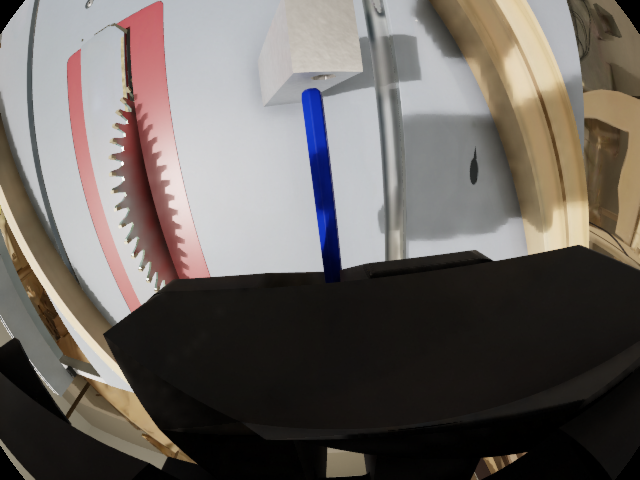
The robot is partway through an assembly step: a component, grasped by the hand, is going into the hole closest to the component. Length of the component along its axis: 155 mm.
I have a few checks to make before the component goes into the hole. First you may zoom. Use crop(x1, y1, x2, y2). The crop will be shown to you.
crop(230, 50, 360, 180)
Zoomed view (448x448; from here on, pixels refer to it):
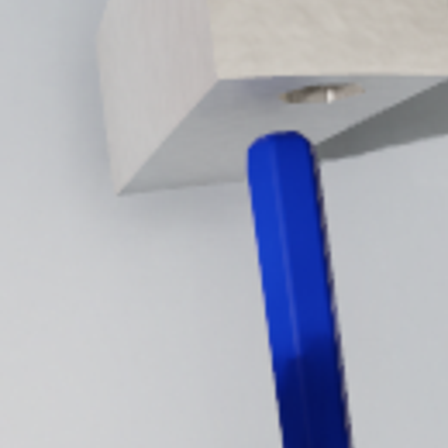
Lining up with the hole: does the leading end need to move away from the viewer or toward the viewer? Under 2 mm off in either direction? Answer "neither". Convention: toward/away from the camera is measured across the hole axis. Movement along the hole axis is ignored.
neither
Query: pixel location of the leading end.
(278, 135)
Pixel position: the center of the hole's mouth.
(321, 93)
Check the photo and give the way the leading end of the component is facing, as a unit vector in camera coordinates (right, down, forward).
[-0.12, -0.92, -0.37]
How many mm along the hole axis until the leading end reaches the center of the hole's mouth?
4 mm
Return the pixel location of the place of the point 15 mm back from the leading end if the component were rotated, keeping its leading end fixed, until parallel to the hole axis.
(297, 296)
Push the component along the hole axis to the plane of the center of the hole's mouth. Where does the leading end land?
(274, 98)
